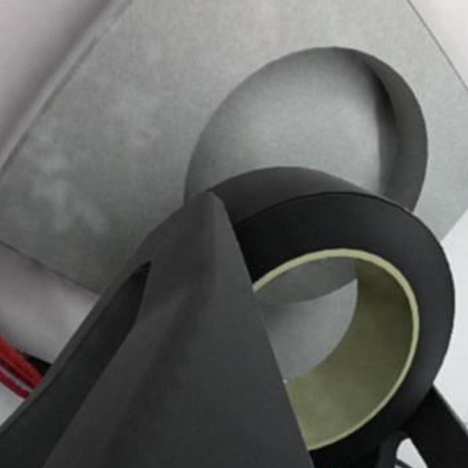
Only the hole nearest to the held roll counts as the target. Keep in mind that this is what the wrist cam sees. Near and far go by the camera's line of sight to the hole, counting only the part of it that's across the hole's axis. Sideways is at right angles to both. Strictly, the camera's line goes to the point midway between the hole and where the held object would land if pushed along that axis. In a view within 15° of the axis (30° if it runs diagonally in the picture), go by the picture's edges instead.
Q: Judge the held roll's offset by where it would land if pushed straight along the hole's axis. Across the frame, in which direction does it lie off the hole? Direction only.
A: left
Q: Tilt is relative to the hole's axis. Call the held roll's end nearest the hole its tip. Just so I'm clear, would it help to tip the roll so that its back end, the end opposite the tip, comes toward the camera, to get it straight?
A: No
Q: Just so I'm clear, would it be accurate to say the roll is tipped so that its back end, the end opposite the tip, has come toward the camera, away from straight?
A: Yes
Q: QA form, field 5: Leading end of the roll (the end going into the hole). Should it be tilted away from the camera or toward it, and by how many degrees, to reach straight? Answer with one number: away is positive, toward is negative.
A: -10°
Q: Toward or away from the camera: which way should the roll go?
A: Toward the camera
